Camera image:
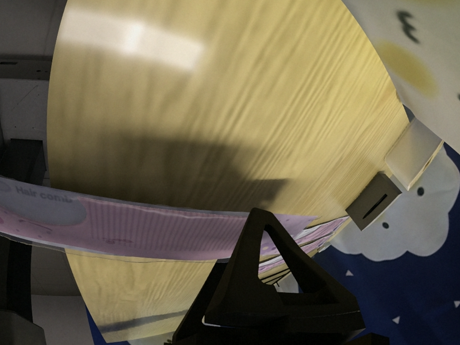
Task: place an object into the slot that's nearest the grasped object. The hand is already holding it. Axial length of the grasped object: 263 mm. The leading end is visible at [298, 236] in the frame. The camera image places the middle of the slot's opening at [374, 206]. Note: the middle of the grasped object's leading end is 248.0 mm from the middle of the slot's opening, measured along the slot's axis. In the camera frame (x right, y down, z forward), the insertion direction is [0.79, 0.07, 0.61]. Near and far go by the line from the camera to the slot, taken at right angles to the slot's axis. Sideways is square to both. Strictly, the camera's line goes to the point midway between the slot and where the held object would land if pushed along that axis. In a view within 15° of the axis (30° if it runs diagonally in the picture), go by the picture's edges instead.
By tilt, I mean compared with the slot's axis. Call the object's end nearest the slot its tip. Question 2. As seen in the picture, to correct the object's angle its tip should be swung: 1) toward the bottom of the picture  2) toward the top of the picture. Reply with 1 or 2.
2
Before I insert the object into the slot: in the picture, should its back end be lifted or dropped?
Dropped
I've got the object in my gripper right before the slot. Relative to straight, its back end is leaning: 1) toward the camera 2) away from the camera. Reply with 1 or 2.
2
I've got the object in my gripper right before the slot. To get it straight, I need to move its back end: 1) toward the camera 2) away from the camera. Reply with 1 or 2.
1
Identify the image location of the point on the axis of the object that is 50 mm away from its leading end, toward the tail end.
[251, 240]
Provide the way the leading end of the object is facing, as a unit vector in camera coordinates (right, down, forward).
[0.87, 0.15, 0.48]
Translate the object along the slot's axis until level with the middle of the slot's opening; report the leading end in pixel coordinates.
[374, 207]
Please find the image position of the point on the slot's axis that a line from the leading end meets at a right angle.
[298, 236]
